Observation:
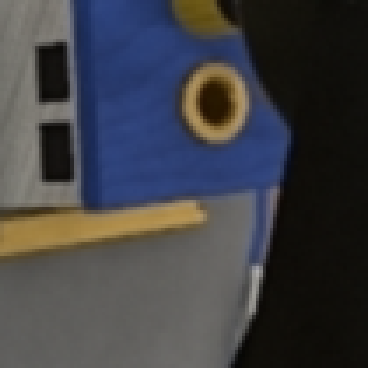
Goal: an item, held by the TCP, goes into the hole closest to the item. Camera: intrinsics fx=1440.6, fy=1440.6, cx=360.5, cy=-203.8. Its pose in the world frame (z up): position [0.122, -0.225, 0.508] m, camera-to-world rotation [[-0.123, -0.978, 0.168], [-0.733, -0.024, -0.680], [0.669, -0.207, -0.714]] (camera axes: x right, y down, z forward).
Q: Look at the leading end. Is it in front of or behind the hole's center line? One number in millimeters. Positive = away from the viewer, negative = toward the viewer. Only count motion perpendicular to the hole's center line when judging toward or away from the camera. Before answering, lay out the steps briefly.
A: Leading end at [266, 87], hole at [217, 102]
Gap along the axis ≈ 22.2 mm
Pushed straight in, it lands at [199, 94]
Its miss has a component of 17.2 px toward the viewer
Scale that way ≈ 3.92 px/mm
Offset = 17.2 / 3.92 = 4.4 mm
Answer: -4.4
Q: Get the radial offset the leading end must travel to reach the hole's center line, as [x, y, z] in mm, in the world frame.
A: [-2.1, -4.3, 0.0]
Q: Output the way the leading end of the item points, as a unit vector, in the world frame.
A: [-0.01, 0.00, -1.00]
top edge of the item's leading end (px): [264, 68]
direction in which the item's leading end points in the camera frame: [-0.67, 0.22, 0.71]
